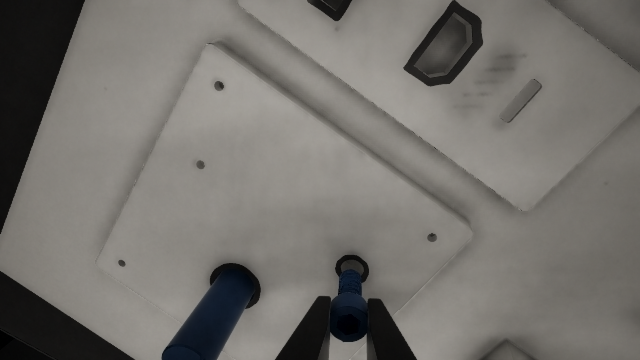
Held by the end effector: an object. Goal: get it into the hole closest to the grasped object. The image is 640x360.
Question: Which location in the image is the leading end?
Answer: [350, 278]
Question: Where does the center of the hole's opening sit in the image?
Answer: [352, 269]
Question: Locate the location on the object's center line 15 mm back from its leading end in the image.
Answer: [349, 300]
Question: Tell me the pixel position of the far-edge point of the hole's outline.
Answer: [350, 279]
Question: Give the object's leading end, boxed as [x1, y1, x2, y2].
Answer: [339, 268, 361, 288]
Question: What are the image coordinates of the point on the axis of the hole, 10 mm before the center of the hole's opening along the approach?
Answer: [349, 285]
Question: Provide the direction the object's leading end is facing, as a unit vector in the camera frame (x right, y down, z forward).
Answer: [0.10, -0.25, 0.96]
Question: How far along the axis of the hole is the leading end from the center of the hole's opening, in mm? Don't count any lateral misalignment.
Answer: 2.6 mm
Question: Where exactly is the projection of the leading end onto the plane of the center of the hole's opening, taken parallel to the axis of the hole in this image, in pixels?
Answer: [351, 274]
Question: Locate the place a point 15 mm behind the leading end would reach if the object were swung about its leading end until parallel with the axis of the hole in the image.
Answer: [345, 303]
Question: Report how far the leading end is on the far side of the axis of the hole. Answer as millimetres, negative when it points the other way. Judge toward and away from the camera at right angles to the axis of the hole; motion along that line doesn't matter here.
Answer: 2.1
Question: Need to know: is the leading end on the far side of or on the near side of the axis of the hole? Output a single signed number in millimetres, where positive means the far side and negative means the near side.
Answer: 2.1
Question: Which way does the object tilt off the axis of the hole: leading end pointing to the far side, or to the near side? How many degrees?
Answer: 6 degrees to the far side
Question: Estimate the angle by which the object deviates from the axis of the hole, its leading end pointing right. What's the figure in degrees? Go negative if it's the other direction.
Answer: -4
